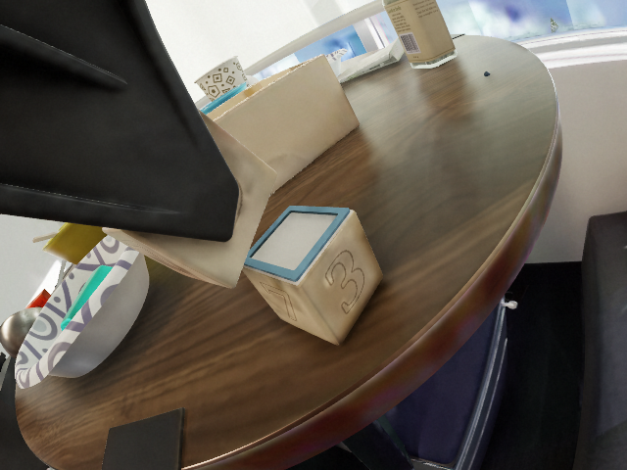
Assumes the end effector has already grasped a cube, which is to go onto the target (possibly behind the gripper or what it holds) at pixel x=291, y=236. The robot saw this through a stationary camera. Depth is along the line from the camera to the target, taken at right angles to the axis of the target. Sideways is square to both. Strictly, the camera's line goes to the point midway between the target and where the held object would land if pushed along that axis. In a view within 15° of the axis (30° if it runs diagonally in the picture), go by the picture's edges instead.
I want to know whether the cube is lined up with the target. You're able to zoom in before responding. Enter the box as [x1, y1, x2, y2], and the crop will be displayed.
[40, 140, 370, 470]
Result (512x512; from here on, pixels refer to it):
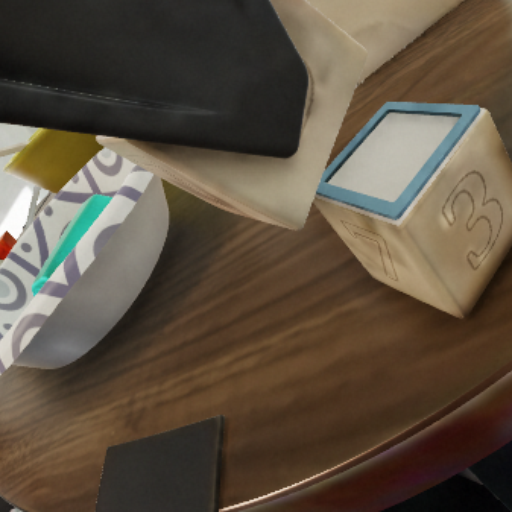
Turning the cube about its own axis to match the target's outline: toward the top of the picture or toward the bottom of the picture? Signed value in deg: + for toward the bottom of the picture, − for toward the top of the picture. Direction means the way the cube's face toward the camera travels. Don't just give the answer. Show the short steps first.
Across its bottom, its midline runs from (258, 221) to (322, 63)
Matched to the target, that would run from (255, 220) to (326, 62)
So it's rolled about 5° toward the top of the picture
So: 5
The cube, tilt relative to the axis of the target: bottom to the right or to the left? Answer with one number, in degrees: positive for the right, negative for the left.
20
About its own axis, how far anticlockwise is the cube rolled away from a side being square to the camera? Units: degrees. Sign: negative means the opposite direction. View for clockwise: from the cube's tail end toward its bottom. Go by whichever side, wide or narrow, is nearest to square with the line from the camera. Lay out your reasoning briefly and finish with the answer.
Across its bottom, its midline runs from (258, 221) to (322, 63)
Square to the camera, that would run from (250, 216) to (333, 62)
So it's rolled about 15° anticlockwise
So: 15
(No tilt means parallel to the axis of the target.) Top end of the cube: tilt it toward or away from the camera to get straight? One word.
away
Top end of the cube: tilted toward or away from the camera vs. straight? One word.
toward
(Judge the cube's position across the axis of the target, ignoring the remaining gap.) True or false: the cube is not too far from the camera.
True
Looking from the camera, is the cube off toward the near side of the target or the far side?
Near side
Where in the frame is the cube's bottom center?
(290, 138)
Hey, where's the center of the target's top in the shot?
(389, 149)
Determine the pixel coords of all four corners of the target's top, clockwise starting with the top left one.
(386, 101), (485, 103), (394, 217), (304, 190)
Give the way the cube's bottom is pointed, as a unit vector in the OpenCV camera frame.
[0.65, 0.42, 0.64]
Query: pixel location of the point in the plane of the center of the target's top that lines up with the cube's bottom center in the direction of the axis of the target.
(337, 196)
